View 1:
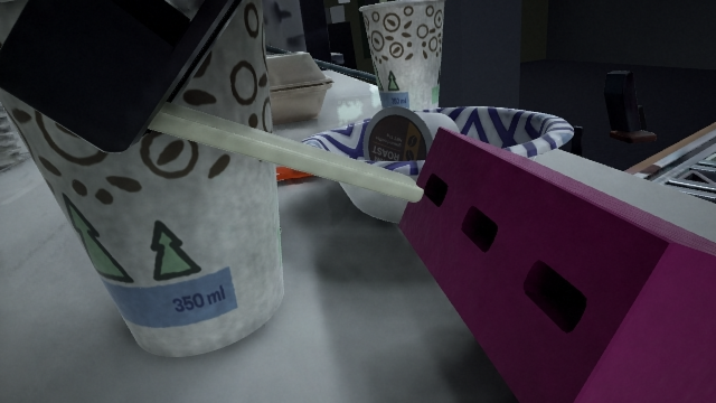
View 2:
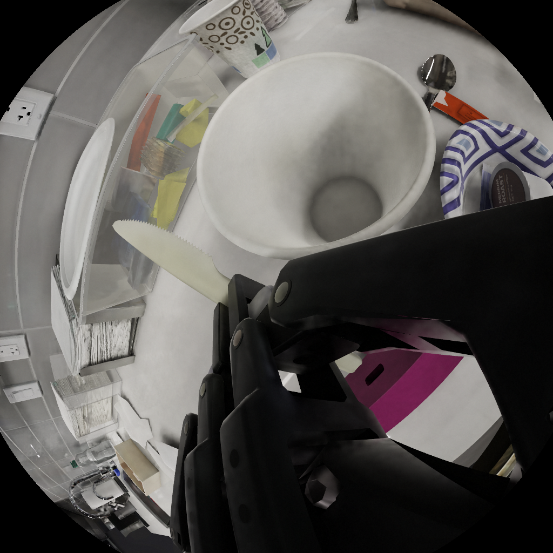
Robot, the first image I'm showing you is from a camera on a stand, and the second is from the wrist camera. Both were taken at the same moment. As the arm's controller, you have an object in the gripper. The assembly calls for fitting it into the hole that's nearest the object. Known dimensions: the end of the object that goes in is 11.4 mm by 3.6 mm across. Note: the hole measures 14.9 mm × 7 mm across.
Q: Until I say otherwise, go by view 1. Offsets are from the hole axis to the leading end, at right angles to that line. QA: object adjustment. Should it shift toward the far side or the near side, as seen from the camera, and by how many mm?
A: Near side, 1 mm
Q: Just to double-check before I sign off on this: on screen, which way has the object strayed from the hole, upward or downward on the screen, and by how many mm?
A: Upward, 4 mm
